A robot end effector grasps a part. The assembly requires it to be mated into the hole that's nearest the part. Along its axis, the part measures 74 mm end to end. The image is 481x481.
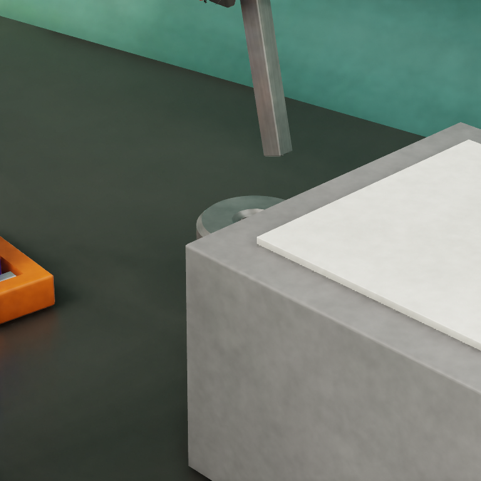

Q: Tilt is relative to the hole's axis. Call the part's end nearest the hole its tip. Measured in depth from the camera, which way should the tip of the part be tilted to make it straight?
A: Away from the camera
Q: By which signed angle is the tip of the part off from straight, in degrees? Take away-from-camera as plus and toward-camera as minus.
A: -13°
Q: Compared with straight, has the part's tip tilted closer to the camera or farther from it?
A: Closer to the camera.
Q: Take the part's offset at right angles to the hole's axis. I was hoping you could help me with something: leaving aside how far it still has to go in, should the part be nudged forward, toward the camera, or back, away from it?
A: forward
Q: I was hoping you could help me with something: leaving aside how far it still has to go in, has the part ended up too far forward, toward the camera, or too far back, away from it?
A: back
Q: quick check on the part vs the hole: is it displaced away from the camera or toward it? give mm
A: away from the camera, 1.5 mm
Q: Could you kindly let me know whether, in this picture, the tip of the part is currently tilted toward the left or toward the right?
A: The tip is tilted toward the right.
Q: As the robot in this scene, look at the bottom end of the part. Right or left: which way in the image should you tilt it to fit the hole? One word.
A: left
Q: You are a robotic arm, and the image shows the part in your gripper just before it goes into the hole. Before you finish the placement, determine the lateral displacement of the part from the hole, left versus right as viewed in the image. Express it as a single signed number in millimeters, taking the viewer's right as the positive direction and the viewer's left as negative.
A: +7.9 mm
